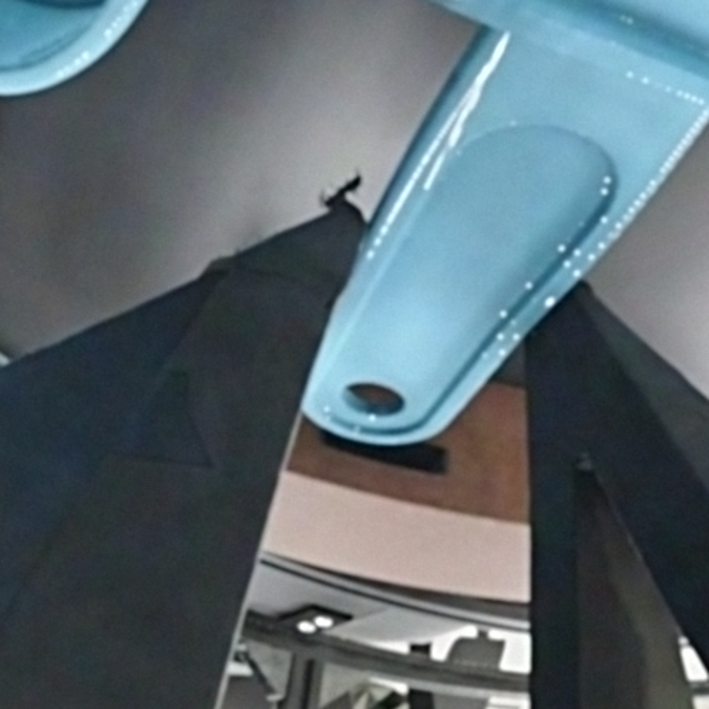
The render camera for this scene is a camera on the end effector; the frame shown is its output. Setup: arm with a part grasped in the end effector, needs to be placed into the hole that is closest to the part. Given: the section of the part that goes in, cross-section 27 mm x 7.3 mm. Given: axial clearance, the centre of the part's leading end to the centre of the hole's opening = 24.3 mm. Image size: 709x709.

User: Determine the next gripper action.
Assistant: Tilt the part's tail end 6° to the left and 4° further from the camera, pivoting on its leading end. Move the part 8.7 mm to the right and 14.8 mm further from the camera. Then push it straight in.
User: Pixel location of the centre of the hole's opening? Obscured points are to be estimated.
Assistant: (385, 447)
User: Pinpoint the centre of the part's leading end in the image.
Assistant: (349, 423)
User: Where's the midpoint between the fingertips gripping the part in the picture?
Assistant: (462, 250)
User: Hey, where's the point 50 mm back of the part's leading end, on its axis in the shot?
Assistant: (466, 267)
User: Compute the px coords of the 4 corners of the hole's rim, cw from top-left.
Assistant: (328, 416), (445, 447), (443, 476), (321, 445)
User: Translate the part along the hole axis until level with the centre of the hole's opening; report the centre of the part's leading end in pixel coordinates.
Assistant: (321, 477)
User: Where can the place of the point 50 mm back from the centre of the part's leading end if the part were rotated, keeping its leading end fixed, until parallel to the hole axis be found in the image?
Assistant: (442, 235)
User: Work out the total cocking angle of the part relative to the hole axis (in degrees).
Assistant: 7°
